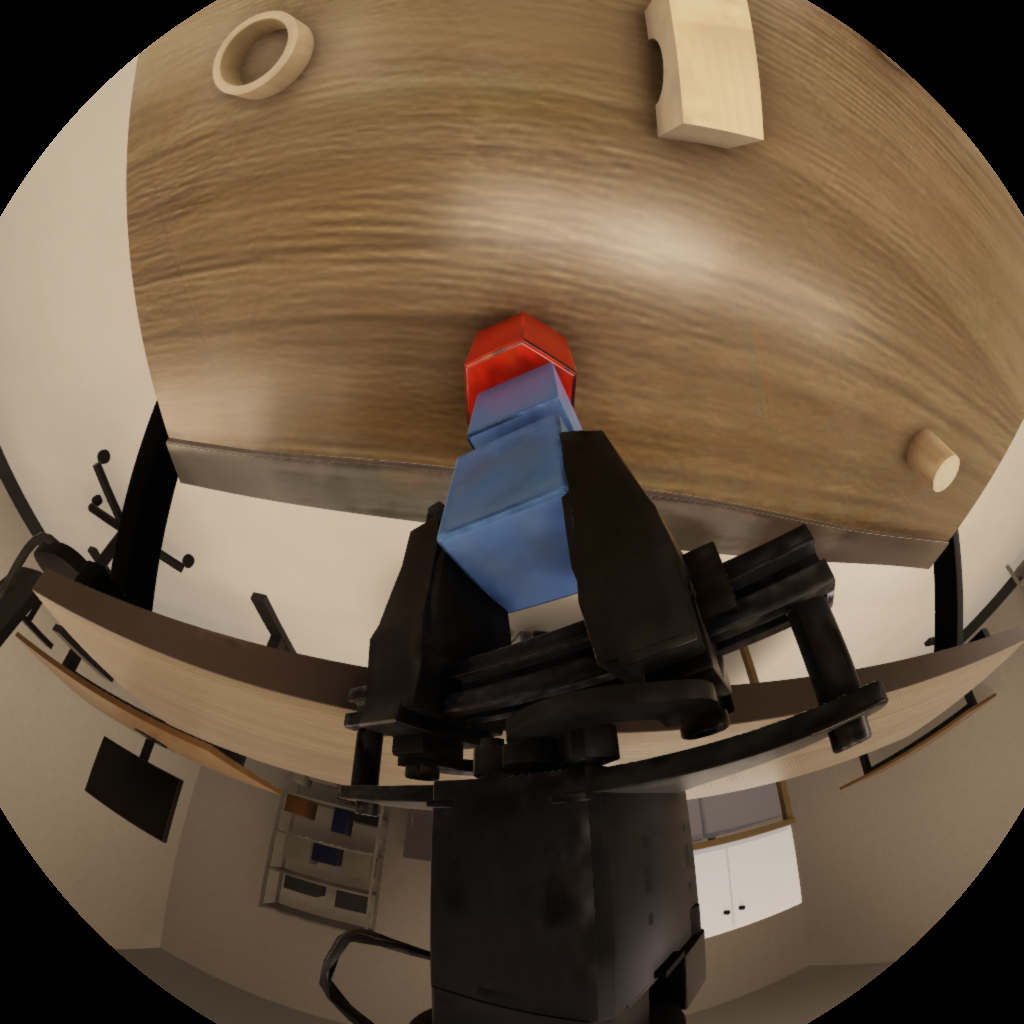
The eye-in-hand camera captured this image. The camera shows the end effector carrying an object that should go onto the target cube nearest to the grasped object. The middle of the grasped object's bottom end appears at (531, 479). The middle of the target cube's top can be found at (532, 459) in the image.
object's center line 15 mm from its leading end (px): (530, 517)
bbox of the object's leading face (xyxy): [453, 411, 603, 533]
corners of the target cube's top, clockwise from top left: (462, 436), (558, 396), (597, 482), (510, 512)
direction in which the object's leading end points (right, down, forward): [0.04, -0.65, 0.76]
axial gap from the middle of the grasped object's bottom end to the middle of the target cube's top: 9.4 mm
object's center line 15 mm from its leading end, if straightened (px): (531, 516)
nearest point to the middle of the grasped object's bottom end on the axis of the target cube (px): (533, 479)
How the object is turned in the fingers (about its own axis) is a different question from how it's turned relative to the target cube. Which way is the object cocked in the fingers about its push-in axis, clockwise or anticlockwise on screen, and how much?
clockwise, 7°
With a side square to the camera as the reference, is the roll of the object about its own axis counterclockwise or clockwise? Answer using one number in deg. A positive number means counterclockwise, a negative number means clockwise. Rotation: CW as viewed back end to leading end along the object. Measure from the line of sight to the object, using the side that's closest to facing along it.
+27
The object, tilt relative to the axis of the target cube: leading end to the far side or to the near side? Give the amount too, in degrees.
1° to the near side
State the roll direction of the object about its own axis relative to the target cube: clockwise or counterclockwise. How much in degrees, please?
3° counterclockwise
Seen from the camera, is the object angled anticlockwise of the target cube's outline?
Yes
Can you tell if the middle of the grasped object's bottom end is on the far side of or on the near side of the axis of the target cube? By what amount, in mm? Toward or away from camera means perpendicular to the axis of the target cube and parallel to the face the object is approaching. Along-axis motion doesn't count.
0.1 mm to the far side
